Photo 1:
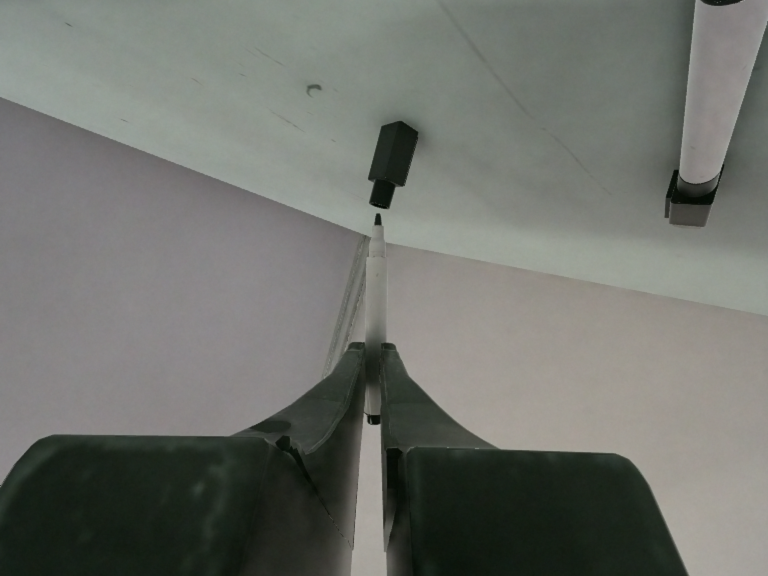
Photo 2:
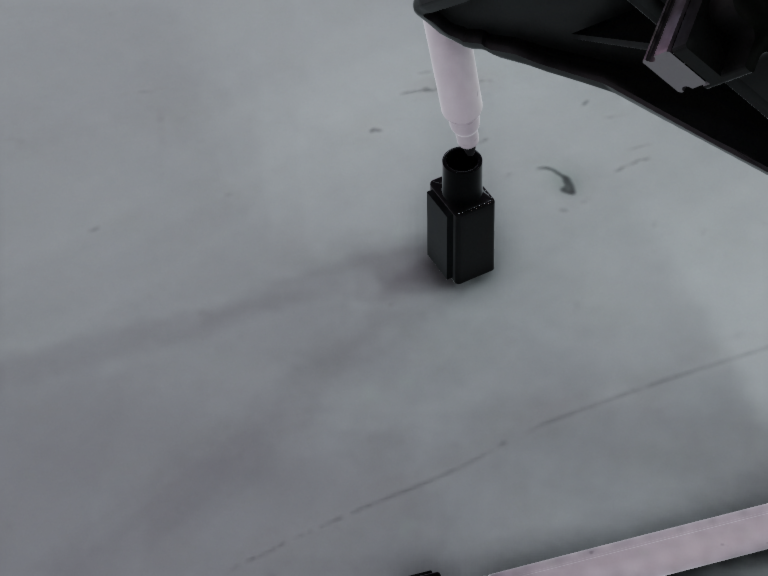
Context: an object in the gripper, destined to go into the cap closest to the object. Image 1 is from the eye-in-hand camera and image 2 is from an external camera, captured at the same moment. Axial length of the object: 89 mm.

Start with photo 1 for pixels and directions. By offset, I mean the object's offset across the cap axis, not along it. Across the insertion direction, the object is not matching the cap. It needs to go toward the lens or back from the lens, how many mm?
Back from the lens, 2.3 mm.
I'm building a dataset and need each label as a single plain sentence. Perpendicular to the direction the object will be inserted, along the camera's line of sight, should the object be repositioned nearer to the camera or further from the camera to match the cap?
It should be repositioned further from the camera.
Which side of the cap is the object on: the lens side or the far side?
the lens side
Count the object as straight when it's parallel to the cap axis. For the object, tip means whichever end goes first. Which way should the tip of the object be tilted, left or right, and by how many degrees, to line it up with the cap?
Right, 14 degrees
